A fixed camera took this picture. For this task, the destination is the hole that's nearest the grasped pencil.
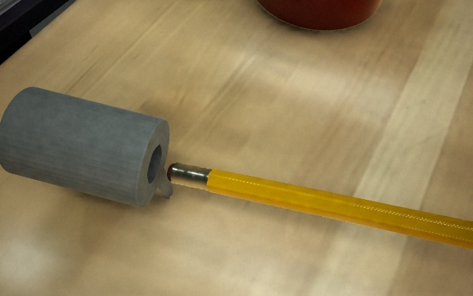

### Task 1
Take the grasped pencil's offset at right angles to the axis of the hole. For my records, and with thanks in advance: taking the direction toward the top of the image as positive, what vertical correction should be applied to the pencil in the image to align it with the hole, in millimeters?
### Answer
+1.3 mm

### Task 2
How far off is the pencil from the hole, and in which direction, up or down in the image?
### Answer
1.3 mm down

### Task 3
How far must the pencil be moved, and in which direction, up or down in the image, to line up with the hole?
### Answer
1.3 mm up

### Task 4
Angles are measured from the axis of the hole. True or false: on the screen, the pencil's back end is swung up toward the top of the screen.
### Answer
True

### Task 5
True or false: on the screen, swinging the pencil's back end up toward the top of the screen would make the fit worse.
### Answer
True

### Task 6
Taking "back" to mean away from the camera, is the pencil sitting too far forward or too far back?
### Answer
too far back

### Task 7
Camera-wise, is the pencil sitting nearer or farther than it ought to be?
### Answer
farther

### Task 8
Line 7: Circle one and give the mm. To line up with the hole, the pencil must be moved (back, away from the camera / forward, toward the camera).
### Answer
Forward, toward the camera, 7.7 mm

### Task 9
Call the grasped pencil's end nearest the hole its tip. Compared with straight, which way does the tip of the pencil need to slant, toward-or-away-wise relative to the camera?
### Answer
Toward the camera

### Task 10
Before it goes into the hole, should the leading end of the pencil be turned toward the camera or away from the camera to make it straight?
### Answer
toward
